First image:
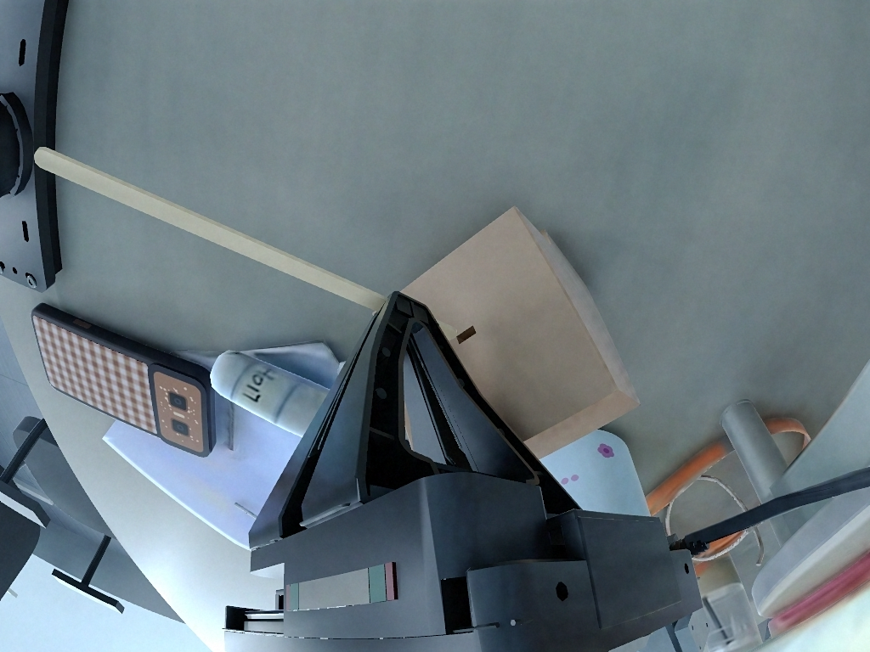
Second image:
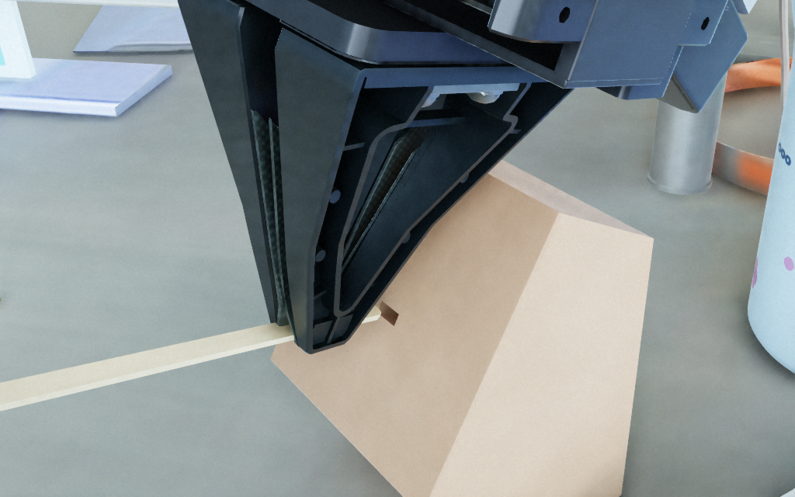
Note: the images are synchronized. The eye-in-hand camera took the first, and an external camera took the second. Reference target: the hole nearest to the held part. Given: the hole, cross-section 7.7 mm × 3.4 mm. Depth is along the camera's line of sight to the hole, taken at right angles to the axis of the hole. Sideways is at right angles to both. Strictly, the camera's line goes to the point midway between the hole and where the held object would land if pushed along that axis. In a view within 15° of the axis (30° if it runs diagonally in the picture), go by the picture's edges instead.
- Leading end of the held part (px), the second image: (377,309)
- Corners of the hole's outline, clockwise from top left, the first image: (456,336), (473,325), (476,333), (459,344)
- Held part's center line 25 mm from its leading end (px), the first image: (396,310)
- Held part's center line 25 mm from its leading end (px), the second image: (302,327)
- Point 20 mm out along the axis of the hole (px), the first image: (432,318)
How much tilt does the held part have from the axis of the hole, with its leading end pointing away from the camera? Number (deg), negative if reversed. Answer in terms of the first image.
-15
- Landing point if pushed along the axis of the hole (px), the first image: (463,340)
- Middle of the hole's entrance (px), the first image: (466,334)
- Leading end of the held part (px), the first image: (455,336)
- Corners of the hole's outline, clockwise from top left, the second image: (381,300), (399,314), (394,326), (376,312)
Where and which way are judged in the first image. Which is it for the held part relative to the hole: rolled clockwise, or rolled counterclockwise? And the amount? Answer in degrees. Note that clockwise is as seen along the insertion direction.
4° clockwise
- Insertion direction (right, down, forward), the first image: [0.59, 0.27, 0.76]
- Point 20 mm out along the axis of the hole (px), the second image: (326,306)
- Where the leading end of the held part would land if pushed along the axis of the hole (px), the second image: (393,311)
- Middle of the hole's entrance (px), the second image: (387,313)
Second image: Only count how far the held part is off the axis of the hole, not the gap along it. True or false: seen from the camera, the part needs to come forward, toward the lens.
False
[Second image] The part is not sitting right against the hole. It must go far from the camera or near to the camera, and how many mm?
Far from the camera, by 2.0 mm.
